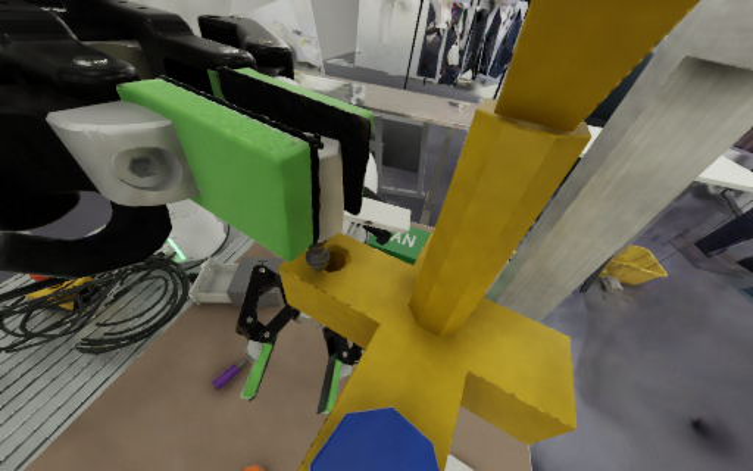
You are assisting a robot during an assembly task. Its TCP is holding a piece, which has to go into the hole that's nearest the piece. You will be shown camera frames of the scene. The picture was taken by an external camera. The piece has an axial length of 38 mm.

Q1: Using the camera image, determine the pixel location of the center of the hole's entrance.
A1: (332, 258)
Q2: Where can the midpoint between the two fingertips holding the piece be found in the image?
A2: (333, 180)
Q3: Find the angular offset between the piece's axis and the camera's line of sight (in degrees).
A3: 43 degrees
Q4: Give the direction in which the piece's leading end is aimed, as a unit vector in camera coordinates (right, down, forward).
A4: [-0.05, 0.76, 0.65]
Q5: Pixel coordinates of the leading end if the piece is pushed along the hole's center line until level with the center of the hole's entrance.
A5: (319, 270)
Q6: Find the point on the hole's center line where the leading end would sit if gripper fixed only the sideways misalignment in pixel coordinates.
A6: (332, 255)
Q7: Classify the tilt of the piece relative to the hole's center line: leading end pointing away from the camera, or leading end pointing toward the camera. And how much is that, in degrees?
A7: toward, 3 degrees
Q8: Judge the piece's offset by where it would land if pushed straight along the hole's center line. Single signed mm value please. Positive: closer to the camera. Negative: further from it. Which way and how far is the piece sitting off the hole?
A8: 5
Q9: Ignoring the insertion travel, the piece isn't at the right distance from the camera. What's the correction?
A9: Move it farther from the camera.
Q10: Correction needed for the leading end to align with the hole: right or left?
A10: right
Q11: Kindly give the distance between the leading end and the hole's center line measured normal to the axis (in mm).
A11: 6 mm
